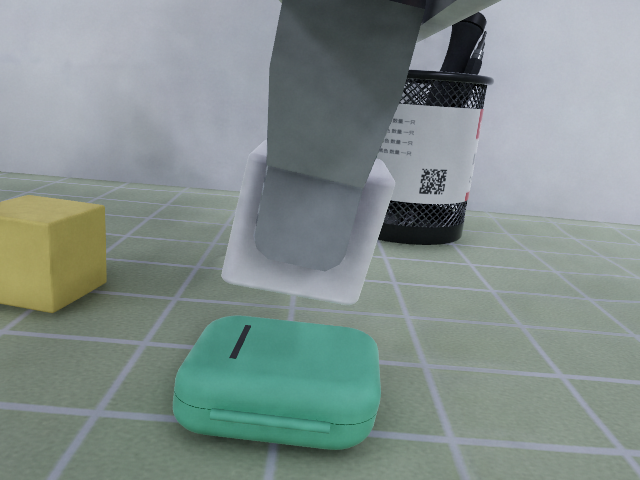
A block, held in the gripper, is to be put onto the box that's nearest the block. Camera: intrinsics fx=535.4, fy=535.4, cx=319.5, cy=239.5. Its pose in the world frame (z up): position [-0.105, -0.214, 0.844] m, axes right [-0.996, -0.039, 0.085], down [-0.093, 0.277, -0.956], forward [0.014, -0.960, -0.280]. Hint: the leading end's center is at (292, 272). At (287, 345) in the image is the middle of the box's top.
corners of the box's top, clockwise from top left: (218, 309), (371, 326), (375, 391), (181, 369)
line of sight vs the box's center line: 62°
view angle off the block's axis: 69°
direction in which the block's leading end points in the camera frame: [-0.18, 0.94, 0.29]
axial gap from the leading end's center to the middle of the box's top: 20.9 mm
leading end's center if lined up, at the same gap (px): (292, 271)
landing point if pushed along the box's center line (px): (287, 346)

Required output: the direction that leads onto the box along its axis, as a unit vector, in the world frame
[0.00, 0.00, -1.00]

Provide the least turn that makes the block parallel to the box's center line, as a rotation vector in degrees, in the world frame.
[0, 5, 0]

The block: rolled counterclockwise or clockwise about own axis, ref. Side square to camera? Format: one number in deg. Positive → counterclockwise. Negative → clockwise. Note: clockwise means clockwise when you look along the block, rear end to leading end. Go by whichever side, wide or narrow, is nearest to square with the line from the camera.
-1

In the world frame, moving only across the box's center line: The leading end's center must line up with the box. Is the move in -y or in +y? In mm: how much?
-y, 0.4 mm

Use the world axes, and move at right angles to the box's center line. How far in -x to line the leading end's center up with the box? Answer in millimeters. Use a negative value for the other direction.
-0.1

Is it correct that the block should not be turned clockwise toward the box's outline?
No

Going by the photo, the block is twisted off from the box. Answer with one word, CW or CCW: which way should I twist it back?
CW

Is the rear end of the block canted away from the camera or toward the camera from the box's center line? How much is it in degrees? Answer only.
toward, 1°

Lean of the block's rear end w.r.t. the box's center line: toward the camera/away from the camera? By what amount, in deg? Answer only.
toward, 1°

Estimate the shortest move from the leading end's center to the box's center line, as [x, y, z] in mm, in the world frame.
[0.1, -0.4, 0.0]

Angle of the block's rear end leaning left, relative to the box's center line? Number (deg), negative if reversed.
-5

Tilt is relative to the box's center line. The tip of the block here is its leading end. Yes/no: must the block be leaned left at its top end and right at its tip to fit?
yes
